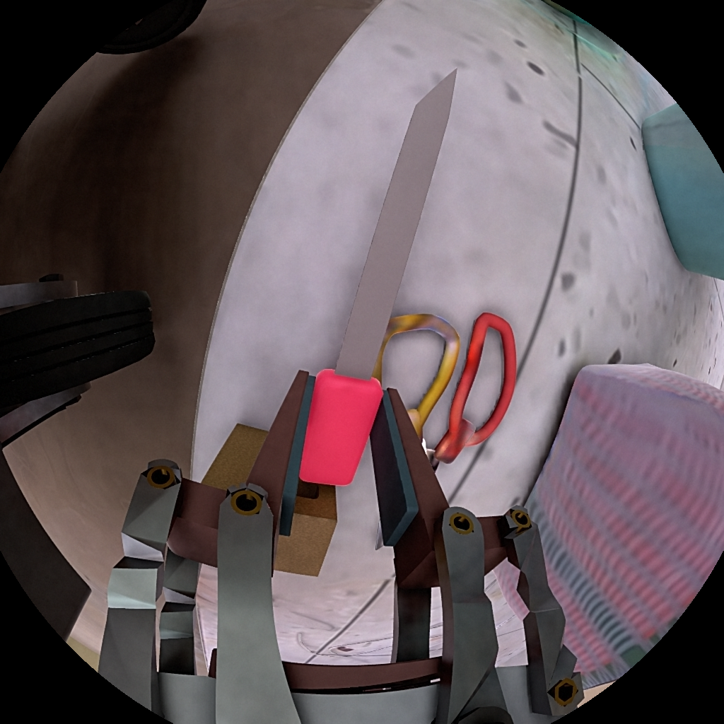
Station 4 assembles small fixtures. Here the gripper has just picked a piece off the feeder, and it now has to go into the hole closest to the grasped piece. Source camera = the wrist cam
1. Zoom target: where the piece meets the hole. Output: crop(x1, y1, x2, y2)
crop(200, 240, 490, 530)
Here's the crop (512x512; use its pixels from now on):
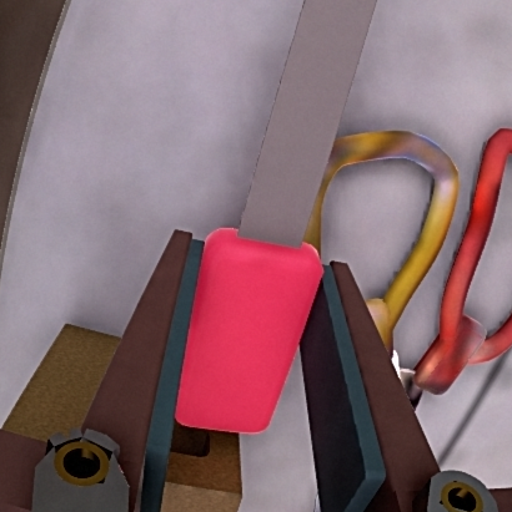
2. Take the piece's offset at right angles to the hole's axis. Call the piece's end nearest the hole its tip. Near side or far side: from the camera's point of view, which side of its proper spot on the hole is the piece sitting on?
Far side
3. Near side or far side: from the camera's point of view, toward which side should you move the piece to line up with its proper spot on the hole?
Near side
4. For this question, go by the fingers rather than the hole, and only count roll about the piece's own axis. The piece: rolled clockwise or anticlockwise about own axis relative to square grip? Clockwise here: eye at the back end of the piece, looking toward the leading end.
anticlockwise
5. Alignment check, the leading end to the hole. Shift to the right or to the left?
left
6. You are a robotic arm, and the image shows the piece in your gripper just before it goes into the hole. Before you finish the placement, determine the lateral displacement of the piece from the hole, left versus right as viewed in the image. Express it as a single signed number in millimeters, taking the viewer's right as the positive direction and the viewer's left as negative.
+15 mm
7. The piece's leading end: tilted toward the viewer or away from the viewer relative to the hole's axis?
away
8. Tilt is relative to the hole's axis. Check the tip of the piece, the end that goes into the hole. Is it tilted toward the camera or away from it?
Away from it
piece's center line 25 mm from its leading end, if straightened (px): [239, 345]
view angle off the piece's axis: 43°
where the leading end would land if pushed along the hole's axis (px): [213, 438]
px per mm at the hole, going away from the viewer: 2.2
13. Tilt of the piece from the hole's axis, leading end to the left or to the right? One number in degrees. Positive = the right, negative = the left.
0
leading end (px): [218, 419]
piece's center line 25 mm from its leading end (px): [236, 355]
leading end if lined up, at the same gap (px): [164, 415]
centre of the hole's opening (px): [160, 434]
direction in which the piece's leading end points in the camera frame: [-0.26, 0.89, 0.38]
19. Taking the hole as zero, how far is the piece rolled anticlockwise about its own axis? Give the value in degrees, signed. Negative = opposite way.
3
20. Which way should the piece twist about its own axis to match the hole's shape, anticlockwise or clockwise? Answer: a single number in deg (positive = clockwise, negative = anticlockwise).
3
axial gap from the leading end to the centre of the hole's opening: 7 mm
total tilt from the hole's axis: 10°
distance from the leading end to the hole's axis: 16 mm
